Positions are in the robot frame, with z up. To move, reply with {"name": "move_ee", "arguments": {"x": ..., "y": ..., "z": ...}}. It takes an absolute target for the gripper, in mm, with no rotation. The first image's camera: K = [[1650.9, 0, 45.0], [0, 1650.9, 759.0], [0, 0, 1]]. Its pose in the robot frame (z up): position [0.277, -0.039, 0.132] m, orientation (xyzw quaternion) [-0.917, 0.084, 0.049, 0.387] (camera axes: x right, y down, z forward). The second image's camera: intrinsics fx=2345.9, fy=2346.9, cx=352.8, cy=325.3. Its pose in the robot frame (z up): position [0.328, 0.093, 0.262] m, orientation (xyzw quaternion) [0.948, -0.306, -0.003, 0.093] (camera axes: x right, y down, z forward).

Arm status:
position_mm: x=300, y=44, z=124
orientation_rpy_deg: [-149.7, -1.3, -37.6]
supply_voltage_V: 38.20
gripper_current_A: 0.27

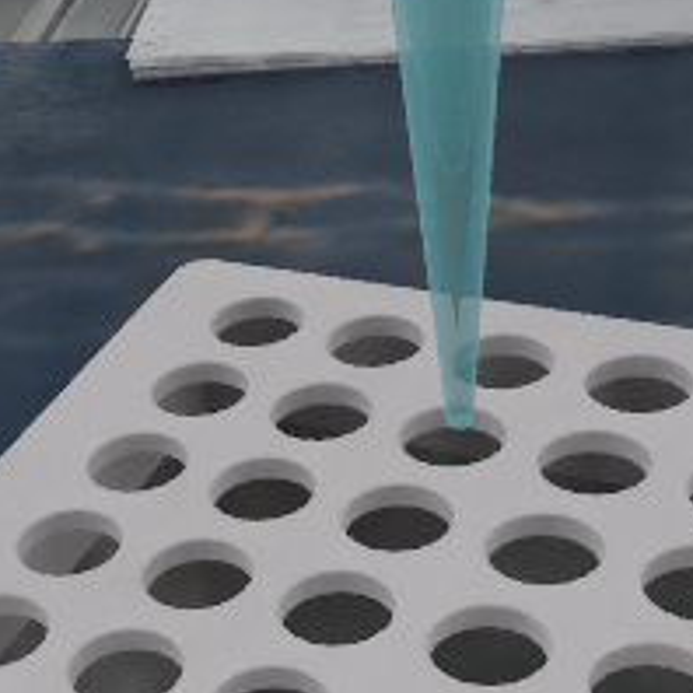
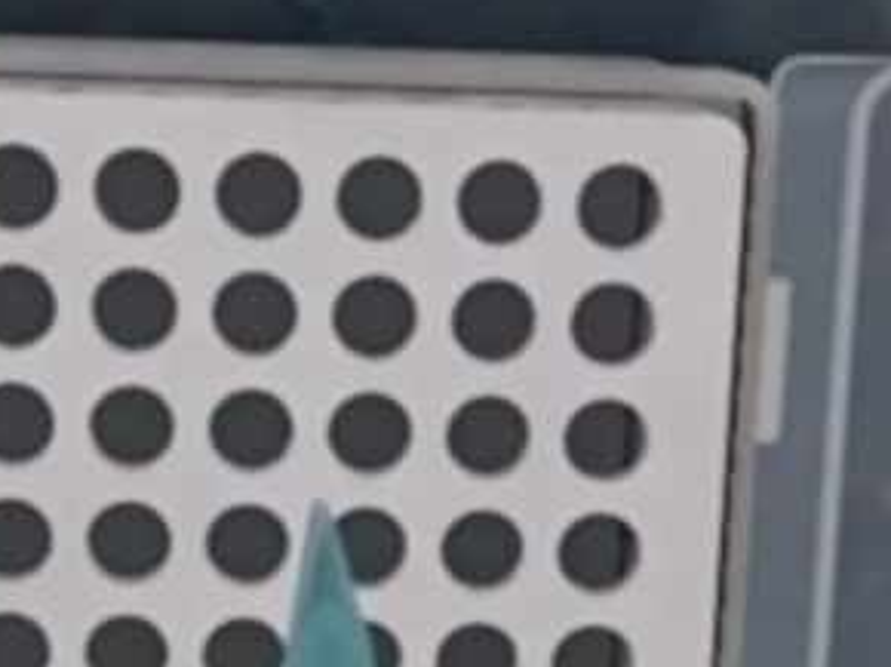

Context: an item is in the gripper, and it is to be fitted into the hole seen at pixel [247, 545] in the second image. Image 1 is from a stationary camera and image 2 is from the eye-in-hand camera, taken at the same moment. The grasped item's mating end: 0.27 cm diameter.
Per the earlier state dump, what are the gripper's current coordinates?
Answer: x=300, y=44, z=124

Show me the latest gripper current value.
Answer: 0.27 A

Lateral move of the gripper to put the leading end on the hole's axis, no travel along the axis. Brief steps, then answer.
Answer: Now at x=300, y=44, z=124
Move by x=-9, y=-2, z=0
x: 300 - 9 = 291
y: 44 - 2 = 42
z: 124 + 0 = 124
Answer: {"name": "move_ee", "arguments": {"x": 291, "y": 42, "z": 124}}

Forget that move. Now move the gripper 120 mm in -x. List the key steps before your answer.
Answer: Now at x=300, y=44, z=124
Move by x=-120, y=0, z=0
x: 300 - 120 = 180
y: 44 + 0 = 44
z: 124 + 0 = 124
Answer: {"name": "move_ee", "arguments": {"x": 180, "y": 44, "z": 124}}
